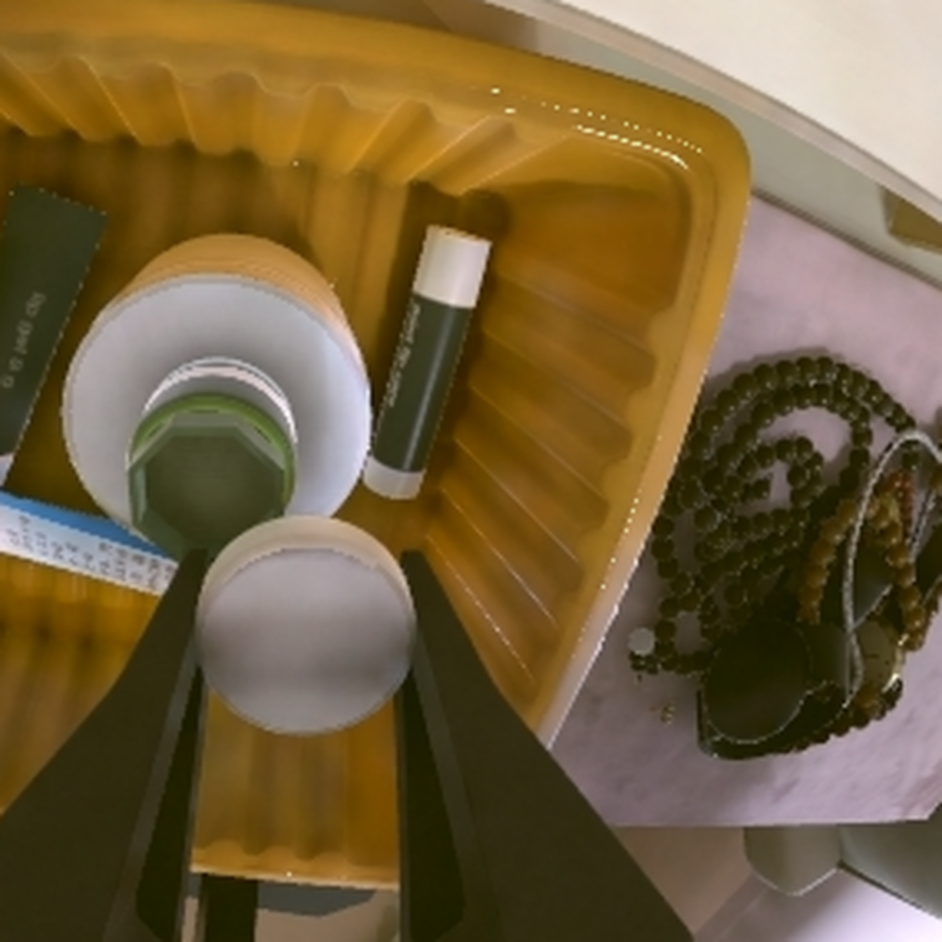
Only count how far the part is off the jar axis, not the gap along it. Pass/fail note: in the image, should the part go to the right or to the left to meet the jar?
To the left
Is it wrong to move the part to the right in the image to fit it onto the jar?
Yes
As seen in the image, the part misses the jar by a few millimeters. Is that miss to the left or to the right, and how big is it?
To the right, 16.5 mm
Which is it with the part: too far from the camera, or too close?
Too far from the camera, 10.9 mm.
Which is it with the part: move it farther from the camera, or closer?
Move it closer to the camera, 10.9 mm.
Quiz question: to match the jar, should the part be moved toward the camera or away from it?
Toward it
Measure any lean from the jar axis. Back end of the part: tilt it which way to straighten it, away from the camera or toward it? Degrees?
Away from the camera, 11°
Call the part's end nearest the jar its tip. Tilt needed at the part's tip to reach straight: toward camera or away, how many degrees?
Toward, 11°
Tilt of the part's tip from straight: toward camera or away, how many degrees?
Away, 11°
